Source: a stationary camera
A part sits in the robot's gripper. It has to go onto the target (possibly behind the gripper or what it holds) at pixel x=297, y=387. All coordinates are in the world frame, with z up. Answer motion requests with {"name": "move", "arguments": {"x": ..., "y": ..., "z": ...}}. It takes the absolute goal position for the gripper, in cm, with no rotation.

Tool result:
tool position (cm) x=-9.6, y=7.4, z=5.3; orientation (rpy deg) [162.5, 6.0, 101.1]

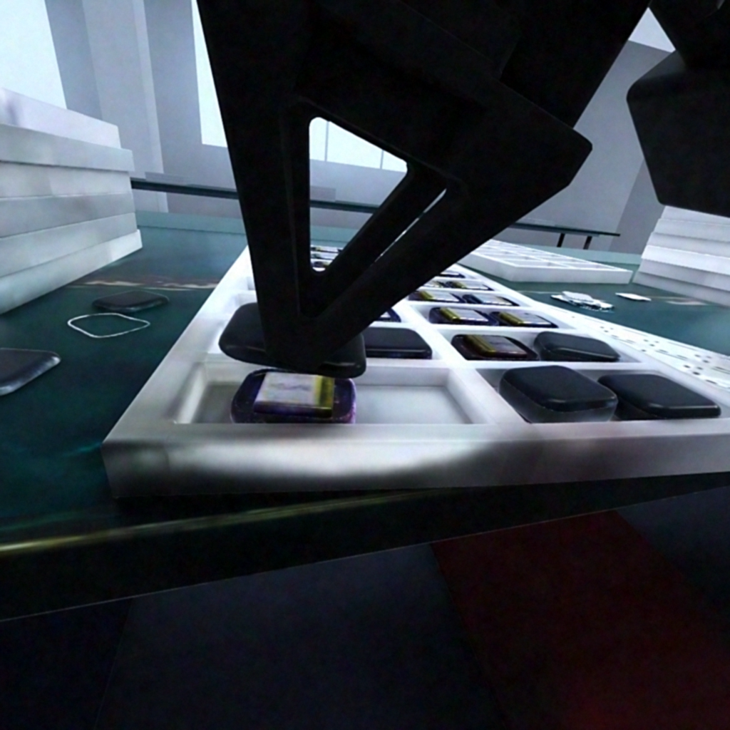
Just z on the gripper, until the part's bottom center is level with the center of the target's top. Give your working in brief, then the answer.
Now at x=-9.6, y=7.4, z=5.3
Move by x=0.0, y=0.0, z=-2.6
x: -9.6 + 0.0 = -9.6
y: 7.4 + 0.0 = 7.4
z: 5.3 - 2.6 = 2.7
Final answer: {"name": "move", "arguments": {"x": -9.6, "y": 7.4, "z": 2.7}}

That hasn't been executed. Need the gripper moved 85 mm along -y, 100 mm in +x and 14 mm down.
{"name": "move", "arguments": {"x": 0.4, "y": -1.1, "z": 3.9}}
